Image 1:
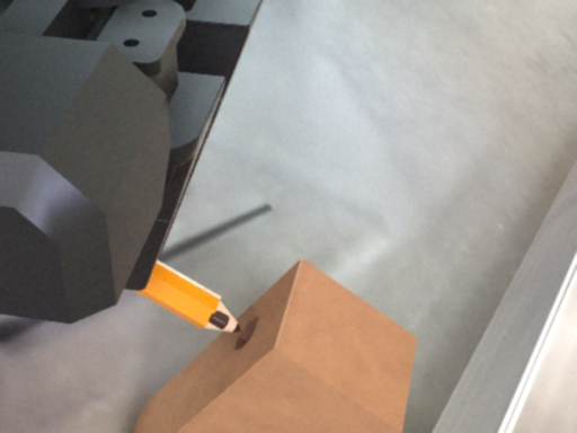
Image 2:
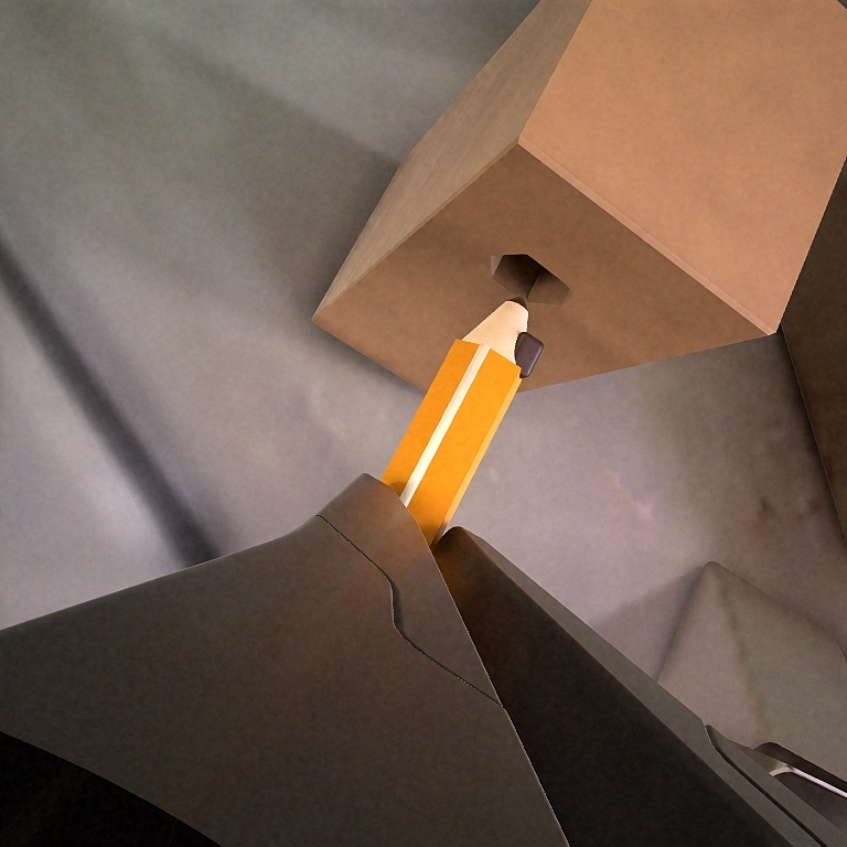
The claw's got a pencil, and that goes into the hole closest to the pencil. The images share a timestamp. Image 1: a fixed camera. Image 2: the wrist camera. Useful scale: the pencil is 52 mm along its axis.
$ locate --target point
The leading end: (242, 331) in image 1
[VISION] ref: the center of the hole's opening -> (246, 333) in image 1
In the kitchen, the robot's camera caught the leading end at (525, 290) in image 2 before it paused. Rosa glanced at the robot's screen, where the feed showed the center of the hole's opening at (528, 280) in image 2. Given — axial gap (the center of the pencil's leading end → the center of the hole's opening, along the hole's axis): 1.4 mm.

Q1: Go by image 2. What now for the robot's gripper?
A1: Swing the pencil's rear end 4.4° to the near side, pivoting on its leading end. Then push it straight in.
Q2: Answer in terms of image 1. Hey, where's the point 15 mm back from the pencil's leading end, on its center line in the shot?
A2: (194, 304)
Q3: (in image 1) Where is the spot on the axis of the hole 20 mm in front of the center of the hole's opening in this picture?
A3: (186, 293)
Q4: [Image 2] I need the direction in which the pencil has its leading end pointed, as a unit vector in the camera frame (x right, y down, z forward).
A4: [0.46, -0.87, 0.16]
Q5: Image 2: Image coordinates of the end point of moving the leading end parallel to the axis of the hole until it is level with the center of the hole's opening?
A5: (529, 281)
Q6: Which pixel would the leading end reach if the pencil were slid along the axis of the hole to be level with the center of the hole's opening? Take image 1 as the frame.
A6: (246, 334)
